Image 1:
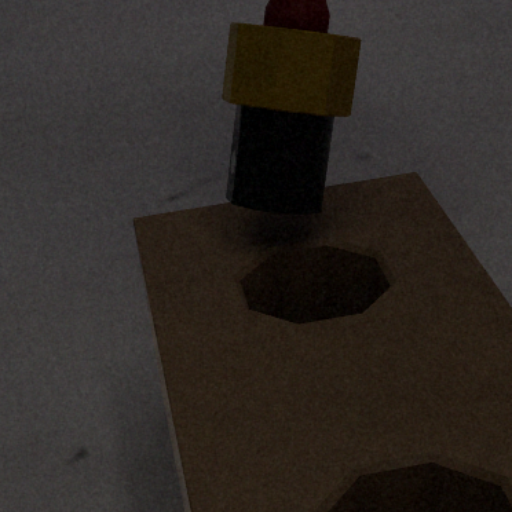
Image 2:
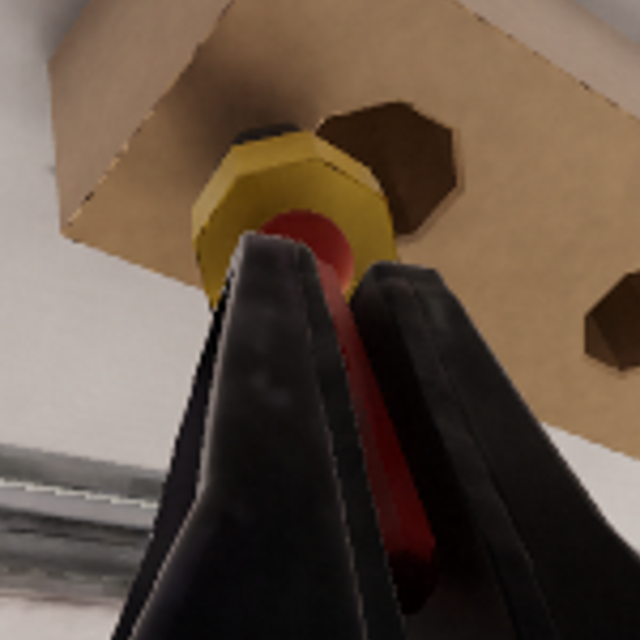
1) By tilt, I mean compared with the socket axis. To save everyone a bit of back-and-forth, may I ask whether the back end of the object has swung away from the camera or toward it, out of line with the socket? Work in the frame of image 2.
Toward
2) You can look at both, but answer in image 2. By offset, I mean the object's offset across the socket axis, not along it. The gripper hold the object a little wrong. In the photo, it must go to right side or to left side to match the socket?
Right side
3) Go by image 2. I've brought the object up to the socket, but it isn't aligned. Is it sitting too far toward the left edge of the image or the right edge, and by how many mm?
The left edge, 12.5 mm
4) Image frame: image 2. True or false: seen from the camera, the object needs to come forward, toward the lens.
False
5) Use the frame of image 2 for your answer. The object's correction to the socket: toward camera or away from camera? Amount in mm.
Away from camera, 10.2 mm.
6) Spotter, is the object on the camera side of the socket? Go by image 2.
Yes
